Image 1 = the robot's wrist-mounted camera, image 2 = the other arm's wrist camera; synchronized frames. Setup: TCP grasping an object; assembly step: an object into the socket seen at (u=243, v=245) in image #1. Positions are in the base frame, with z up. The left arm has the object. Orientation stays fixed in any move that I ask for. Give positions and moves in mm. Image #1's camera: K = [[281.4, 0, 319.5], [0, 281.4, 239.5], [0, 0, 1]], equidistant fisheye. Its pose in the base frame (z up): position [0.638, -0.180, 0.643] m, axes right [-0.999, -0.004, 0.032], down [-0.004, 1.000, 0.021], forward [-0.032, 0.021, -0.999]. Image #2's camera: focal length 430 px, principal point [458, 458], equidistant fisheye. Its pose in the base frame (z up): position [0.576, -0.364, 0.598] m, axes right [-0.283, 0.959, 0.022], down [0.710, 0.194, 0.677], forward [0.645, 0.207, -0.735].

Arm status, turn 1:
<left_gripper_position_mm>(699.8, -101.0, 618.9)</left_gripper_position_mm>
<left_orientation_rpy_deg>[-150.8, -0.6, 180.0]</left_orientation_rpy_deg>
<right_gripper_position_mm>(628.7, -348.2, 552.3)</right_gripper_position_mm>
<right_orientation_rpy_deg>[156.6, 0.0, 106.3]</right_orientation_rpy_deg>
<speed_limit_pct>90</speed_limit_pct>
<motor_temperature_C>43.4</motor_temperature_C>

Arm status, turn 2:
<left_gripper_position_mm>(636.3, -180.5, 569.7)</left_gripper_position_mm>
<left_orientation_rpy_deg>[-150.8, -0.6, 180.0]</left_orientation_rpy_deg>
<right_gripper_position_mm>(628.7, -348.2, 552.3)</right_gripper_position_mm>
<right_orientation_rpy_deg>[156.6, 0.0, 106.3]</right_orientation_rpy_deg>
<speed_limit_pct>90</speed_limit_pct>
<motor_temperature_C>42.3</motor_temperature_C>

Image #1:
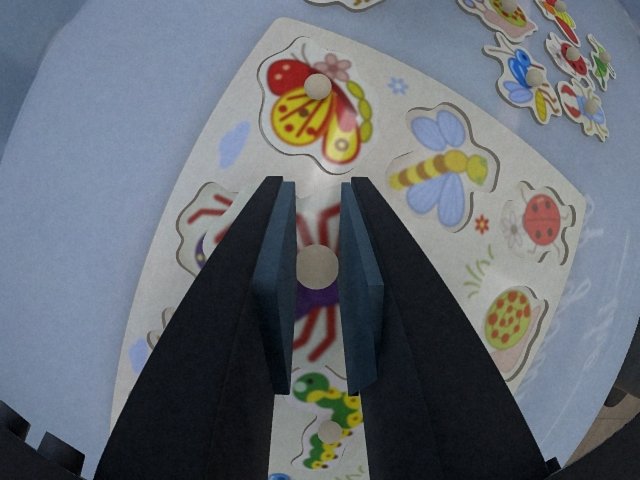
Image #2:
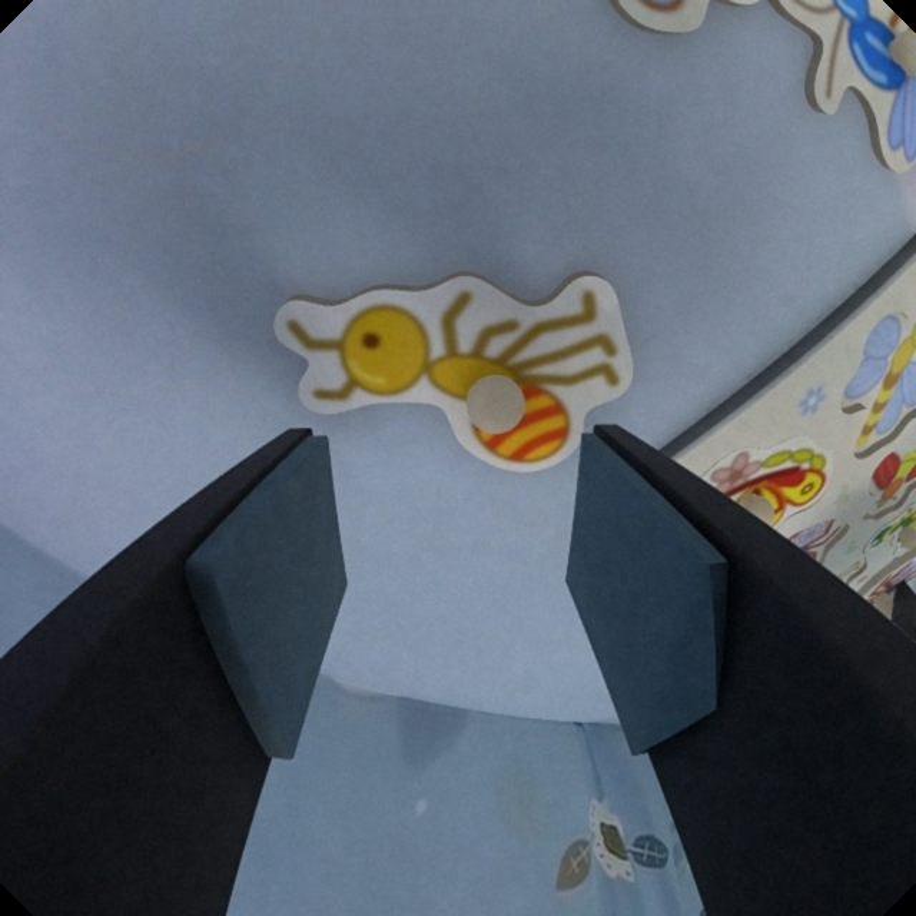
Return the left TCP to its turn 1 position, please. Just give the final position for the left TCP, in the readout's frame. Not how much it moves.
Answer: (699.8, -101.0, 618.9)
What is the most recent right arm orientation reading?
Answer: [156.6, 0.0, 106.3]
